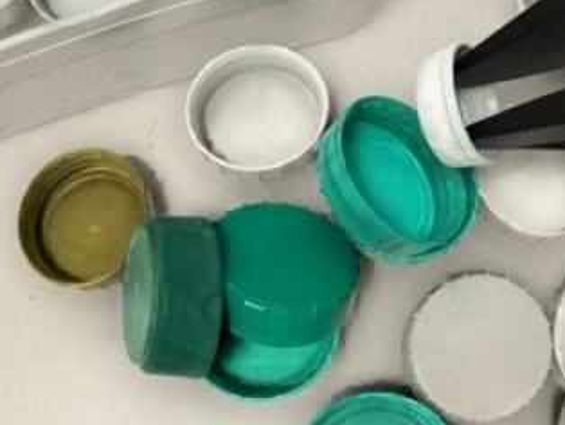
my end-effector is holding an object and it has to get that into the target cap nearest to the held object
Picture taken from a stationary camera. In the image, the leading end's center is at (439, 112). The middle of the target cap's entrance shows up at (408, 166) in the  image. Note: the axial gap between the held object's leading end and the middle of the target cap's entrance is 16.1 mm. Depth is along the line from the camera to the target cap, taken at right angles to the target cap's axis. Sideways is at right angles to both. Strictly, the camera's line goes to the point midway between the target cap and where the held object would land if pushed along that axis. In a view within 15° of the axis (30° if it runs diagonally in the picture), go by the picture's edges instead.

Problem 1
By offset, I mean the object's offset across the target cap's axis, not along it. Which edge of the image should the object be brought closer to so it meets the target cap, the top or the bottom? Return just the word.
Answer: bottom
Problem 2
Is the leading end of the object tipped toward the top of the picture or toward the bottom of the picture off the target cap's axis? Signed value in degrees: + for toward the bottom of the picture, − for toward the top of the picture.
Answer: -20
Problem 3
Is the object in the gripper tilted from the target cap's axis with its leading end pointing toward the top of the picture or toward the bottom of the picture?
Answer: Up
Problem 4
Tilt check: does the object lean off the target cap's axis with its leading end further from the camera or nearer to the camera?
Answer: Nearer
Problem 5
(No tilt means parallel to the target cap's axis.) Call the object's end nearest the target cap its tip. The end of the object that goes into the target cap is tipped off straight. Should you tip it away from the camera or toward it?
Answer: away
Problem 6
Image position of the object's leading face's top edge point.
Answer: (421, 57)
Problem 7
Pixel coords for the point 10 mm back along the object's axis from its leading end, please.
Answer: (479, 102)
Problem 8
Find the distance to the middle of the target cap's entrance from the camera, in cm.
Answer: 14.7 cm
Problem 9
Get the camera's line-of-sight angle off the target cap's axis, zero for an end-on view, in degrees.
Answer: 53°
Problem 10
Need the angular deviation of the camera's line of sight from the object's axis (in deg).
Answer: 67°
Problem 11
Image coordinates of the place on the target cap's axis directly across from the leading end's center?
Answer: (454, 135)
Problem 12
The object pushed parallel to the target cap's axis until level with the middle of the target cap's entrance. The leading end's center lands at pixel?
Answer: (394, 145)
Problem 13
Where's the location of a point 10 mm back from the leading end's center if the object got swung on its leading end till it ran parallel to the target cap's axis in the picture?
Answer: (470, 89)
